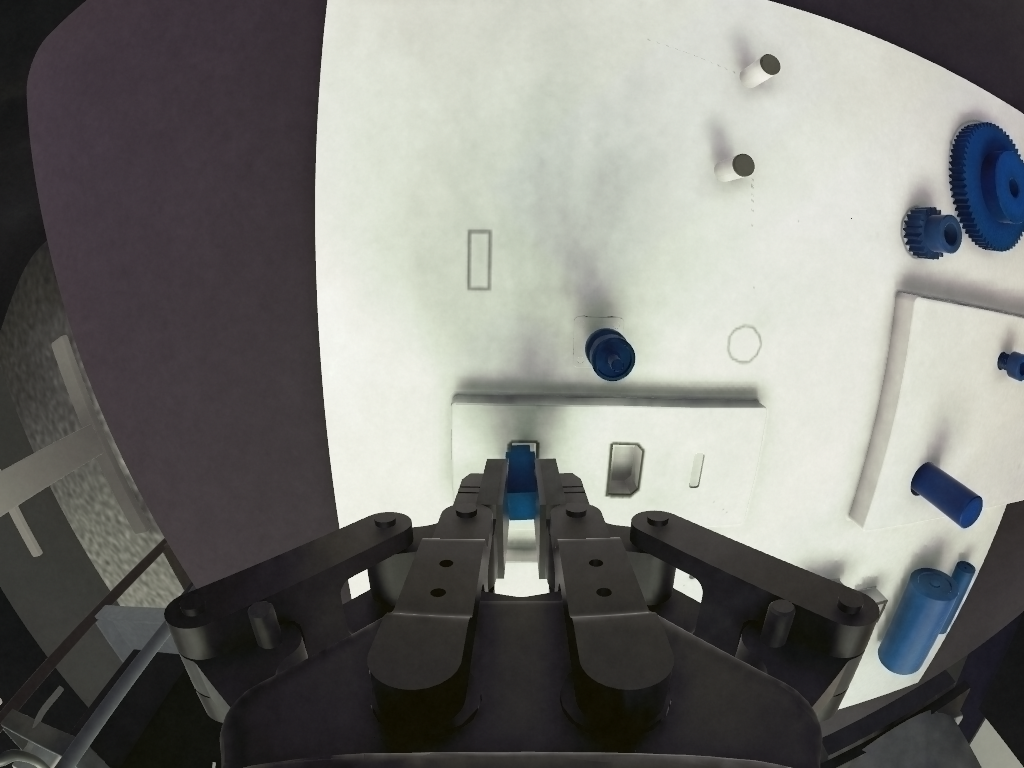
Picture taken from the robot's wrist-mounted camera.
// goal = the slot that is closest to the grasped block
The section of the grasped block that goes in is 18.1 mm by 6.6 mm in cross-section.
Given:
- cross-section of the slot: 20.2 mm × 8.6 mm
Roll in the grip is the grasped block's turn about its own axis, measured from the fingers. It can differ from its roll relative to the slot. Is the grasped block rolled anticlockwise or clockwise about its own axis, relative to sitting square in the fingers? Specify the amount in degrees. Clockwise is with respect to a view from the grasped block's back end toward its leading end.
Anticlockwise, 4°
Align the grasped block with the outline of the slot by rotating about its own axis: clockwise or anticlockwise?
Clockwise
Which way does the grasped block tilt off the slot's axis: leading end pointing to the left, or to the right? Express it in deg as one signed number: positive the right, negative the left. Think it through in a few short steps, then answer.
Leading end at [522, 468]
20 mm back along its center line: [523, 496]
If it were straight, that would be at [522, 496]
The difference has a component of 0.2 px to the right
At about 3.25 px/mm, that's 0.2 / 3.25 = 0.1 mm
Its back end leans asin(0.1 / 20) = 0° that way
Answer: 0
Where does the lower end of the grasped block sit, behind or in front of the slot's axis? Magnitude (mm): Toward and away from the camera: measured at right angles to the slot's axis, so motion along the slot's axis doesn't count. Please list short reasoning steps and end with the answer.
Leading end at [522, 468], slot at [523, 469]
Gap along the axis ≈ 4.8 mm
Pushed straight in, it lands at [522, 462]
Its miss has a component of 7.0 px toward the viewer
Scale that way ≈ 2.53 px/mm
Offset = 7.0 / 2.53 = 2.8 mm
Answer: In front, 2.8 mm
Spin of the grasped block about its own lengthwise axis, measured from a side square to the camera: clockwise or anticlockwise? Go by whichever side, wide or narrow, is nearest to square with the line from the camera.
Anticlockwise
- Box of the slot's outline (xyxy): [510, 442, 536, 494]
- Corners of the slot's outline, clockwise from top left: [511, 442], [536, 443], [534, 494], [510, 494]
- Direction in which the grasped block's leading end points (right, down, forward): [0.01, -0.28, 0.96]
